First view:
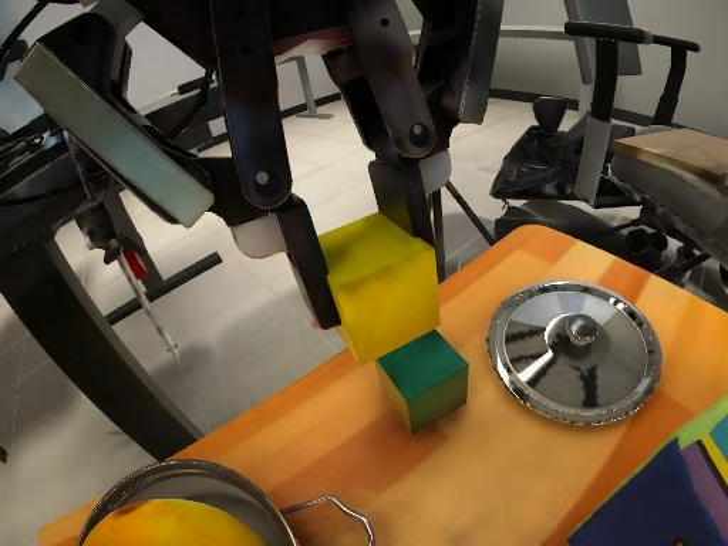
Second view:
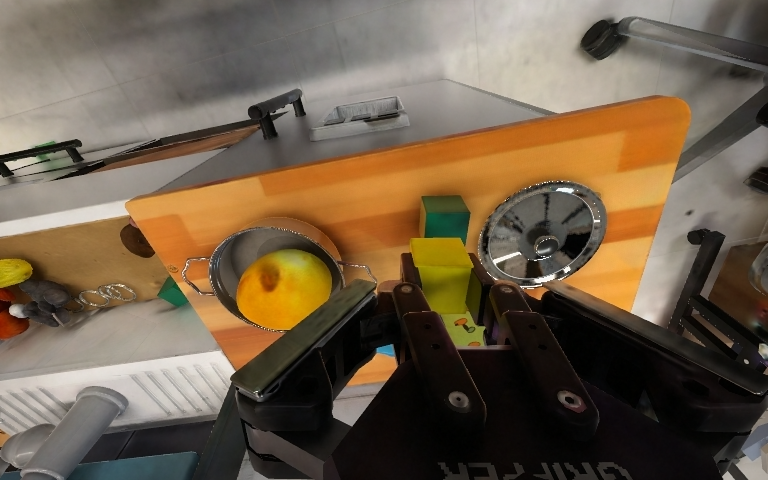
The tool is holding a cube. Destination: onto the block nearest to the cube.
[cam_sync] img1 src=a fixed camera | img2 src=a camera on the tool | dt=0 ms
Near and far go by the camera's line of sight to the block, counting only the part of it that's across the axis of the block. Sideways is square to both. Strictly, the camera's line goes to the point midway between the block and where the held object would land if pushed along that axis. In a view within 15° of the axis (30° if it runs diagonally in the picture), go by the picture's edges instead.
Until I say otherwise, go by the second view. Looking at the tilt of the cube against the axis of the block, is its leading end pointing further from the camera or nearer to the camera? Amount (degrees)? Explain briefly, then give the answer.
If it were straight, the cube would be seen about 36° from end-on
It's seen about 35° from end-on
Its tail end leans 36 - 35 = 1° nearer to the camera, so its leading end points further from the camera
Answer: further, 1°

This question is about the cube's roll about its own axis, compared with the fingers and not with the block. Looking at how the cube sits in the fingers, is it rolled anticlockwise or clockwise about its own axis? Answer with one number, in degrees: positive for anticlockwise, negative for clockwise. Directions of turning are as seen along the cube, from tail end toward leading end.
+1

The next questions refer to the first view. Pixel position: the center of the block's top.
[419, 358]

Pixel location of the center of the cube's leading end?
[379, 318]

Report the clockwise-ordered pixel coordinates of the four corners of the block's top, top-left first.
[370, 351], [429, 321], [471, 364], [406, 401]

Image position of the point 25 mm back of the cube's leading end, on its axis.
[365, 256]

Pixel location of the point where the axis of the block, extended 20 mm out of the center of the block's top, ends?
[415, 323]

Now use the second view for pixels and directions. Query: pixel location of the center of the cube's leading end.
[433, 260]

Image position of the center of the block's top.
[446, 232]

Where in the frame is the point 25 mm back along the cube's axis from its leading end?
[440, 287]

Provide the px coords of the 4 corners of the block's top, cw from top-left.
[426, 212], [471, 212], [465, 251], [423, 251]

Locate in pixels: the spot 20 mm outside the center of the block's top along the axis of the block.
[452, 248]

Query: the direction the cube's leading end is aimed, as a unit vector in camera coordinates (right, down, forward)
[-0.01, -0.49, 0.87]

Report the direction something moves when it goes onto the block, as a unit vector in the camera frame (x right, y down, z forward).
[-0.01, -0.51, 0.86]

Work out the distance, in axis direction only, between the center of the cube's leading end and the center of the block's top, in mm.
31.5 mm

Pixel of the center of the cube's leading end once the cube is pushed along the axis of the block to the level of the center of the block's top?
[426, 233]

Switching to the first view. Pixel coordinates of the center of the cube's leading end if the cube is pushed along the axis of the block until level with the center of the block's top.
[390, 374]
